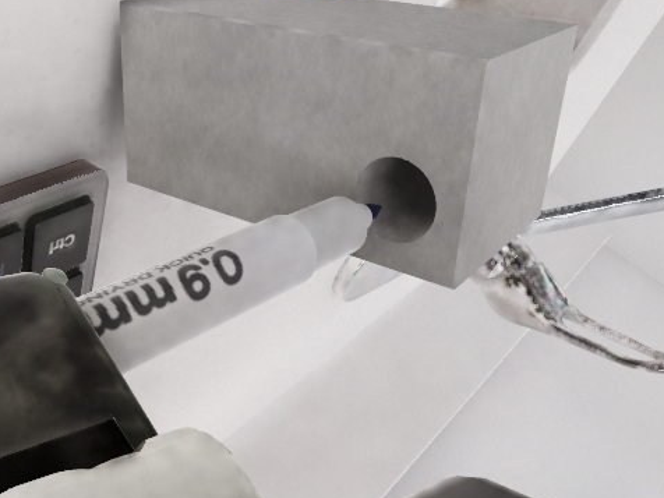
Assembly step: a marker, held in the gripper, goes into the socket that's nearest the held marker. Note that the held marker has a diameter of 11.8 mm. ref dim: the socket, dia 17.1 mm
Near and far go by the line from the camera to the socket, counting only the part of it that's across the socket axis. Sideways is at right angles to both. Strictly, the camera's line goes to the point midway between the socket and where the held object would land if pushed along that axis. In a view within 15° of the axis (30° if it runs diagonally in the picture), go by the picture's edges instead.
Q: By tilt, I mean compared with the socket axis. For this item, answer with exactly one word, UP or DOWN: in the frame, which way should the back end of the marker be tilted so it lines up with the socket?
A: DOWN
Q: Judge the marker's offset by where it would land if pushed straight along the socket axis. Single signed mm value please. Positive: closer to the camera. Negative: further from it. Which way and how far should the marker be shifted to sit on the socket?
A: 1.7
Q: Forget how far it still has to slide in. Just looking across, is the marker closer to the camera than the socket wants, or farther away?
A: farther away
